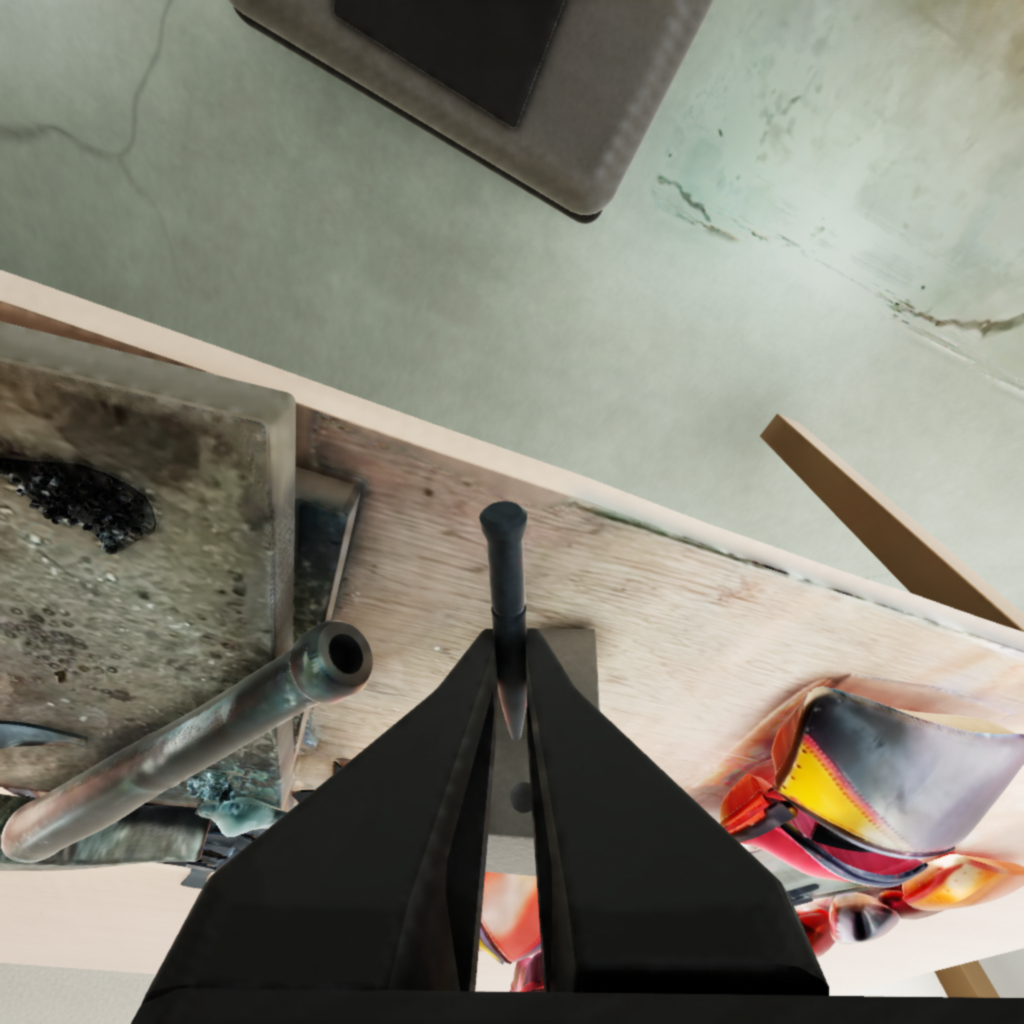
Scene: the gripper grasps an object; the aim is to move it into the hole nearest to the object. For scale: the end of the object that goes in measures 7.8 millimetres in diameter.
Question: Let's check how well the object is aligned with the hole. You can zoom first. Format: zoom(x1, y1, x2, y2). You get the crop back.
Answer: zoom(460, 660, 650, 850)
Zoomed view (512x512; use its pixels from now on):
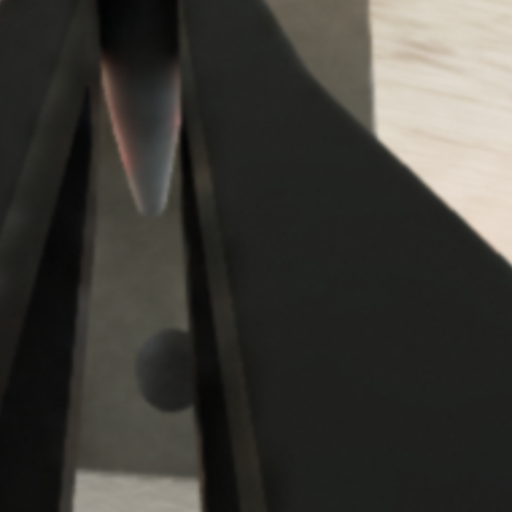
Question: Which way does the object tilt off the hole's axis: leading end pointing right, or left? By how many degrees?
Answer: left, 4°
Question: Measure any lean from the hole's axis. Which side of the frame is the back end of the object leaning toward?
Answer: Right
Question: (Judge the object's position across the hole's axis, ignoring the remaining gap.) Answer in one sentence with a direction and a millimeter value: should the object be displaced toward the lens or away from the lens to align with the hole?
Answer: It should be displaced 4 mm toward the lens.
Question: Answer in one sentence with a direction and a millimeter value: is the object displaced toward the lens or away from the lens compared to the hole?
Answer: It is displaced 4 mm away from the lens.
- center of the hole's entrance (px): (172, 369)
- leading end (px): (151, 203)
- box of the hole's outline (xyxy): [134, 328, 210, 412]
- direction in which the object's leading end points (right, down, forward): [0.03, 0.82, 0.58]
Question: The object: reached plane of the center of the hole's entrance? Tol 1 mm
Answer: no
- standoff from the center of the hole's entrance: 29 mm
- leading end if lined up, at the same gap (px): (147, 240)
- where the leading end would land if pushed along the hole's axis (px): (174, 333)
